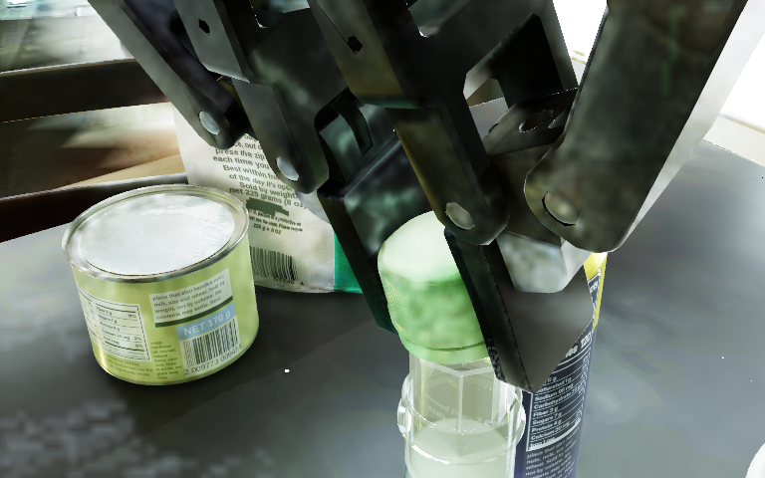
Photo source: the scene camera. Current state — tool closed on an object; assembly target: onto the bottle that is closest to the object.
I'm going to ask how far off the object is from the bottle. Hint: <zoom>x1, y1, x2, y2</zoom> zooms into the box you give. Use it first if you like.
<zoom>370, 180, 620, 430</zoom>
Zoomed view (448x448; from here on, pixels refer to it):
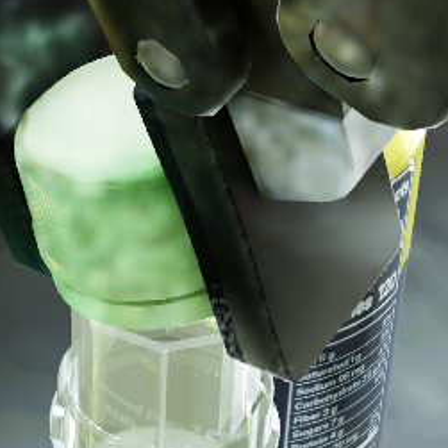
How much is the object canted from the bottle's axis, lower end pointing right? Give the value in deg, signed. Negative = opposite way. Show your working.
Lower end at x=168, y=248
10 mm back along its center line: x=149, y=173
If it were straight, that would be at x=170, y=169
The difference has a component of 21.2 px left
At about 9.87 px/mm, that's 21.2 / 9.87 = 2.1 mm
Its tail end leans asin(2.1 / 10) = 12° that way, so its lower end points right
Answer: 12
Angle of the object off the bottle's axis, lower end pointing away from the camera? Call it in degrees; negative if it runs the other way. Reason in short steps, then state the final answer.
Lower end at x=168, y=248
10 mm back along its center line: x=149, y=173
If it were straight, that would be at x=170, y=169
The difference has a component of 2.3 px toward the camera
At about 5.54 px/mm, that's 2.3 / 5.54 = 0.4 mm
Its tail end leans asin(0.4 / 10) = 2° that way, so its lower end points away from the camera
Answer: 2
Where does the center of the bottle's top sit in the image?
x=168, y=288
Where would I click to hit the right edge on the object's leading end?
x=287, y=233
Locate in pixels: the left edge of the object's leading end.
x=52, y=263
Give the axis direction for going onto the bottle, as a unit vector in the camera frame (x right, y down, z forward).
[0.02, 0.85, 0.53]
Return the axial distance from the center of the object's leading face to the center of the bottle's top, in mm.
5.2 mm
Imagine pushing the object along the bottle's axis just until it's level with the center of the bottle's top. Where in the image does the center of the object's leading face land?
x=166, y=287
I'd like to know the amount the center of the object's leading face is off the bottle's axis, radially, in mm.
0.2 mm
